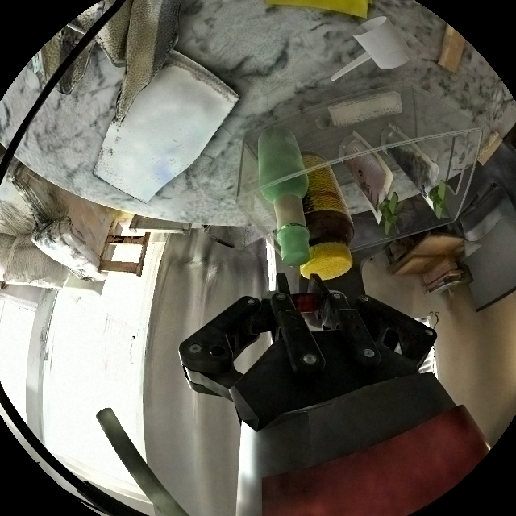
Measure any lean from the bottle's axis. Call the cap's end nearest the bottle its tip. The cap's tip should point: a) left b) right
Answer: a

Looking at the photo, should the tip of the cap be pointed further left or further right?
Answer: It should be pointed further left.

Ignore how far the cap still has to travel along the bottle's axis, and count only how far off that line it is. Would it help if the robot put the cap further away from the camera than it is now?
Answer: No

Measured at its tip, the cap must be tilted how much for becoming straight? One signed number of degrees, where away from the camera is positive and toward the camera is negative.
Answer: +14°
